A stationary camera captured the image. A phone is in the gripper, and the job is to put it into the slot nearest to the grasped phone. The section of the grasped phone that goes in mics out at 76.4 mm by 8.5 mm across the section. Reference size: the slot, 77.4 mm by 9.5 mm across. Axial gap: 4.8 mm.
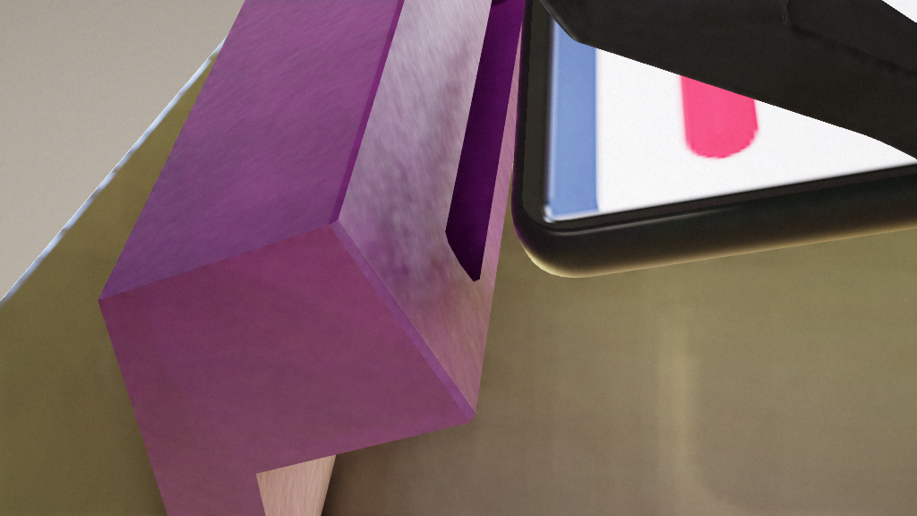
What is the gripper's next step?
Tilt the phone's tail end 8° toward the top of the picture and 6° toward the viewer, pivoting on its leading end. Twist it 6° clockwise, as seen from its tail end. Then guide it straight in.
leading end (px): (522,80)
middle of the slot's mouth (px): (492,91)
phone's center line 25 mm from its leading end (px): (691,47)
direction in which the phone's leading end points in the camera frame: [-0.95, 0.15, 0.27]
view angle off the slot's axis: 71°
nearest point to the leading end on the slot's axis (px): (521,80)
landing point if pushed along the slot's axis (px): (493,91)
